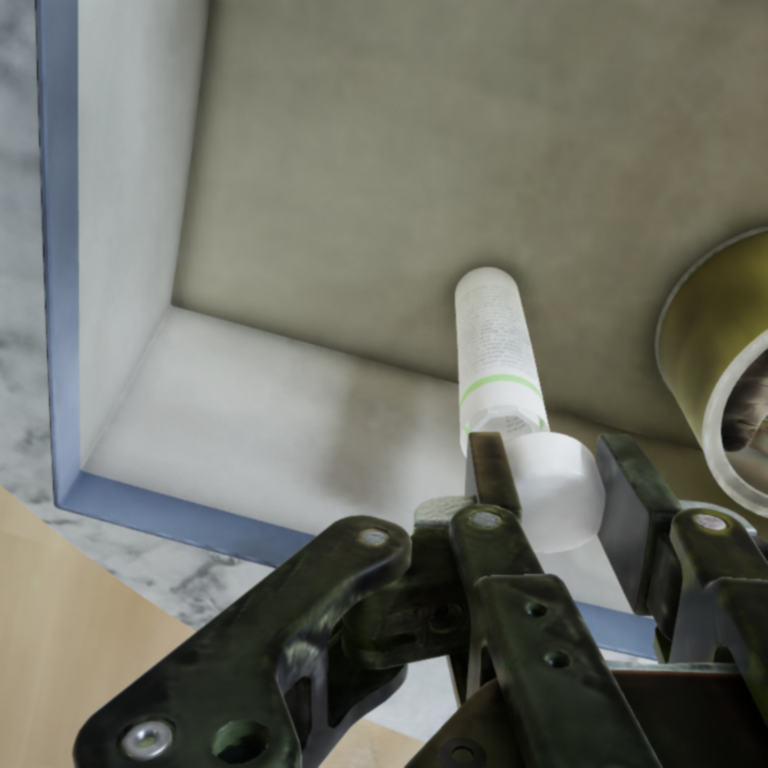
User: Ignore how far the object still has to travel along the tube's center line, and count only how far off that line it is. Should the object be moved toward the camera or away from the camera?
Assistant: away from the camera

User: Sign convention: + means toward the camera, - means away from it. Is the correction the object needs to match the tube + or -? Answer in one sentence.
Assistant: The correction is -.

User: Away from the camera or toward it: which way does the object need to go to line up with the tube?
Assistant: away

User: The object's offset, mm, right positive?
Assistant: 7.4 mm
